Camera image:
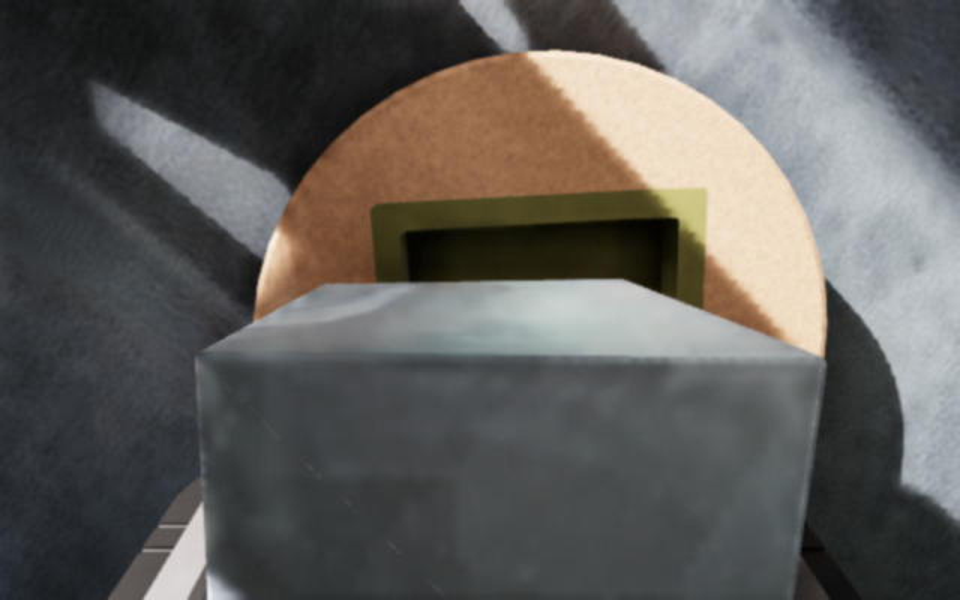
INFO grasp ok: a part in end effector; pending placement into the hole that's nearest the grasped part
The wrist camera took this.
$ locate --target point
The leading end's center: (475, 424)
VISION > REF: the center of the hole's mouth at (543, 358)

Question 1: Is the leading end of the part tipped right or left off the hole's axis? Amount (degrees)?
0°
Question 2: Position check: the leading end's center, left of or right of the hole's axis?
left
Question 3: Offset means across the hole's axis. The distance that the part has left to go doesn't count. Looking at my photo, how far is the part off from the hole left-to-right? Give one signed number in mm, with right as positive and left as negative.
-21 mm
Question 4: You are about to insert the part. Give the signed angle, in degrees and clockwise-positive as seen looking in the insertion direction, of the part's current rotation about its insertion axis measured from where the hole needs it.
+2°
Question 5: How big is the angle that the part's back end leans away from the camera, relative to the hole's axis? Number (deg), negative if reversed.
-1
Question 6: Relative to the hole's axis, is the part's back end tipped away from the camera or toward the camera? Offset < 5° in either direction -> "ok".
ok
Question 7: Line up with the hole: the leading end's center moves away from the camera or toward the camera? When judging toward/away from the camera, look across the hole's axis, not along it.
toward
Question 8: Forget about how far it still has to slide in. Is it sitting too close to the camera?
No
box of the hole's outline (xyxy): [399, 216, 679, 487]
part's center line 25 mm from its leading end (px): (477, 477)
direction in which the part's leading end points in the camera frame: [-0.02, -0.18, 0.98]
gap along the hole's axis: 21 mm
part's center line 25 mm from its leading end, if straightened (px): (478, 479)
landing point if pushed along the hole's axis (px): (474, 391)
